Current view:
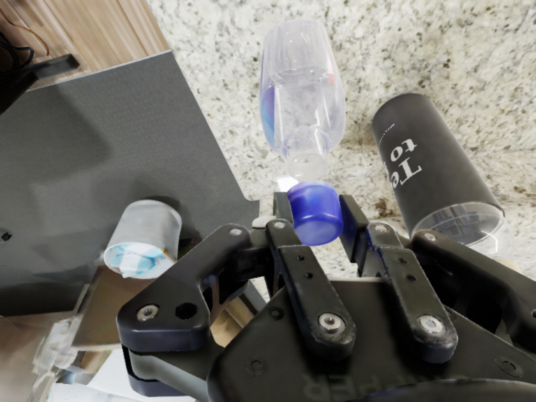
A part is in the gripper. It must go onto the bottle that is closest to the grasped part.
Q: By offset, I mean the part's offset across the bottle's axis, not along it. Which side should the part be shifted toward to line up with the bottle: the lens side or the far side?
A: the lens side
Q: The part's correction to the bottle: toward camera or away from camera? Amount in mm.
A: Toward camera, 2 mm.
